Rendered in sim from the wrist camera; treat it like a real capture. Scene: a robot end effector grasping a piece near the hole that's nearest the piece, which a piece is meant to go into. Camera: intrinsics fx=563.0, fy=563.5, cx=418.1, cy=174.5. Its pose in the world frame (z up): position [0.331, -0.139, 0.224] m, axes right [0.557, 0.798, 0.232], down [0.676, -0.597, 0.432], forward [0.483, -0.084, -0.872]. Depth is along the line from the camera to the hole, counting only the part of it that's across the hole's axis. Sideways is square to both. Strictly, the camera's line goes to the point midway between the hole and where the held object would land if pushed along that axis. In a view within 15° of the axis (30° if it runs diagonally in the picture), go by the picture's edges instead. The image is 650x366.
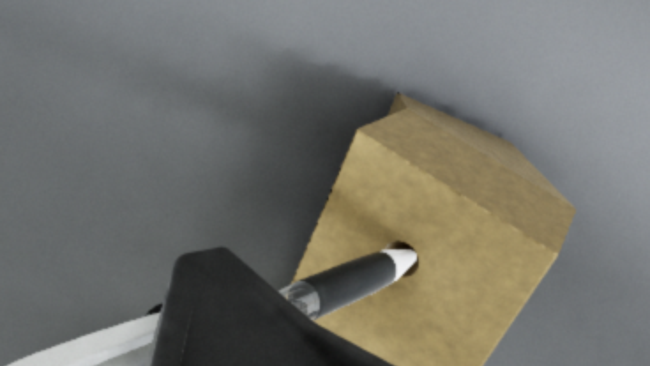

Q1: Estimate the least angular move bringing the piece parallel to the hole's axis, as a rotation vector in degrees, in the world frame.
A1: [-1, 11, 5]
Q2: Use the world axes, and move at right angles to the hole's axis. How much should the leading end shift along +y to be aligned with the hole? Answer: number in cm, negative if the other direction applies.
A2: -0.52
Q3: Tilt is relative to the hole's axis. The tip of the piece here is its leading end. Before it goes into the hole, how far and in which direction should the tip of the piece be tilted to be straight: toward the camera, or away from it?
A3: 4° toward the camera
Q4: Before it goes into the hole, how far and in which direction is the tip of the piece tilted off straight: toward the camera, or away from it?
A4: 4° away from the camera
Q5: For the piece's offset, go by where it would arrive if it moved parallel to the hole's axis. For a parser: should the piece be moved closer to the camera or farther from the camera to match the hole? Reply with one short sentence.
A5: It should be moved farther from the camera.
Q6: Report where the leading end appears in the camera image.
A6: (411, 255)
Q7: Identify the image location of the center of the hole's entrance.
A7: (401, 259)
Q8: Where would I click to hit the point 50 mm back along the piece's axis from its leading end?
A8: (314, 296)
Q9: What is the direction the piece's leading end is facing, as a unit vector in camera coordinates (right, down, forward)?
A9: [0.48, -0.08, 0.87]
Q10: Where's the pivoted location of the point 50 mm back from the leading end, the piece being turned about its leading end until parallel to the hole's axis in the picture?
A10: (333, 336)
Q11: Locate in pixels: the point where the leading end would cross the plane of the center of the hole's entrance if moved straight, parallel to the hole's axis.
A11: (414, 253)
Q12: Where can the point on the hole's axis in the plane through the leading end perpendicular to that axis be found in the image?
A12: (398, 261)
